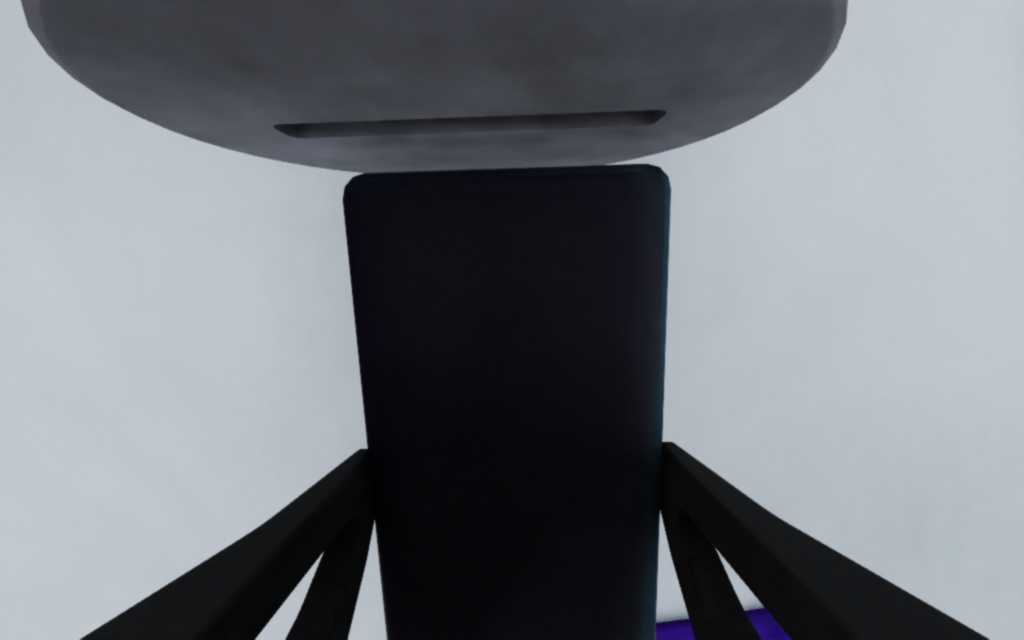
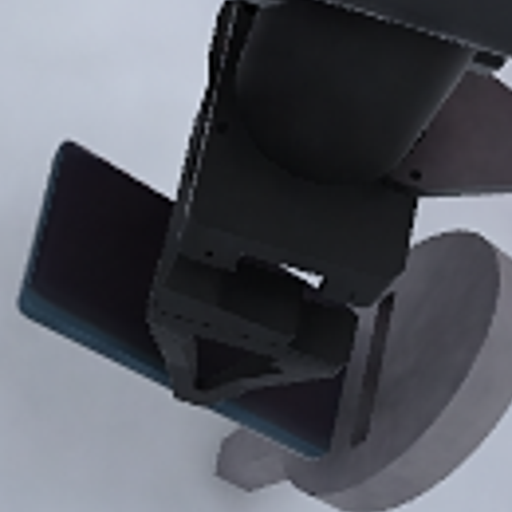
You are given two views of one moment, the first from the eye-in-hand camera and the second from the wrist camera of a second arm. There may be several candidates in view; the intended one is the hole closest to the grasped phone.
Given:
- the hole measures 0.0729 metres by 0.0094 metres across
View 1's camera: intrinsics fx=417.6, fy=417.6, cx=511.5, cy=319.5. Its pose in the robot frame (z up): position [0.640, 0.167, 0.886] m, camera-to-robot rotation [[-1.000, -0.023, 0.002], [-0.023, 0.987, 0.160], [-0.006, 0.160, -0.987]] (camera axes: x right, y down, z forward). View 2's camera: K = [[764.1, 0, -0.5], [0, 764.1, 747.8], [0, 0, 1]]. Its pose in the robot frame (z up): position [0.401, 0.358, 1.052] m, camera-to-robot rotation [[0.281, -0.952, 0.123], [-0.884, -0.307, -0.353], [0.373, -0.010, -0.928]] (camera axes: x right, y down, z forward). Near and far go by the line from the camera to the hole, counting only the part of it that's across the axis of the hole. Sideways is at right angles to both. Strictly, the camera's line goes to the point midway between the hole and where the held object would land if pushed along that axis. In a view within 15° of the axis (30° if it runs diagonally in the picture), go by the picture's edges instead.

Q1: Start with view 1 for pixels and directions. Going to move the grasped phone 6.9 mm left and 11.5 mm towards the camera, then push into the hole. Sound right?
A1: Yes. It's already straight, so go ahead.
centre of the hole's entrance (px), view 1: [470, 125]
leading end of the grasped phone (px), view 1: [506, 169]
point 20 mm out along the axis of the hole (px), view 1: [475, 231]
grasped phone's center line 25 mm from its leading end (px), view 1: [509, 282]
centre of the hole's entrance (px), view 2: [372, 369]
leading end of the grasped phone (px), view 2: [338, 388]
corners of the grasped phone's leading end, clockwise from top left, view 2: [346, 324], [360, 315], [330, 454], [317, 461]
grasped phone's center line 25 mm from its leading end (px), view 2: [296, 364]
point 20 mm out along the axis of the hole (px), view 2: [339, 349]
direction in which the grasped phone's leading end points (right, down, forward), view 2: [0.91, 0.25, 0.34]
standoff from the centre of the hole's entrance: 6.3 mm
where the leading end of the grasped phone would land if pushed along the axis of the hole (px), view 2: [348, 394]
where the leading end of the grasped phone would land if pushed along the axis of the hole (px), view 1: [505, 140]
